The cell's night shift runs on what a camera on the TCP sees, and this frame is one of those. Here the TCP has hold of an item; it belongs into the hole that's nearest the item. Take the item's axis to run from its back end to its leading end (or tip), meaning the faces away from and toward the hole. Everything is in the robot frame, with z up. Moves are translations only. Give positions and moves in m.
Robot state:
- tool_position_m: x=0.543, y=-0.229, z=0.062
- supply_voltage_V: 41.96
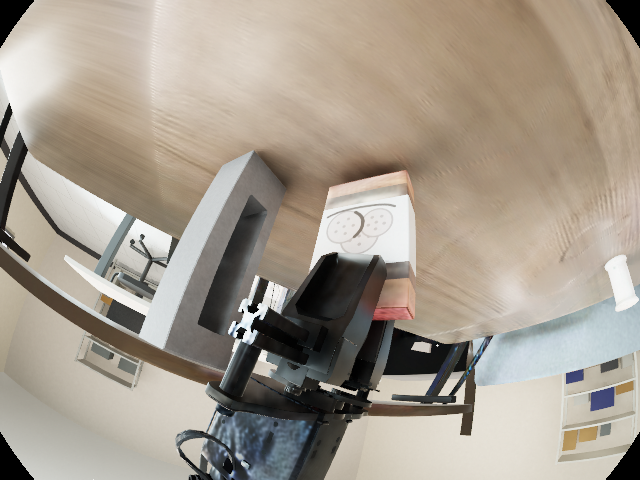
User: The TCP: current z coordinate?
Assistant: 0.062 m
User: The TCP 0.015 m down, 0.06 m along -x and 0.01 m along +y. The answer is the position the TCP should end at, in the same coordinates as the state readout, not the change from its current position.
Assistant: x=0.483, y=-0.219, z=0.047
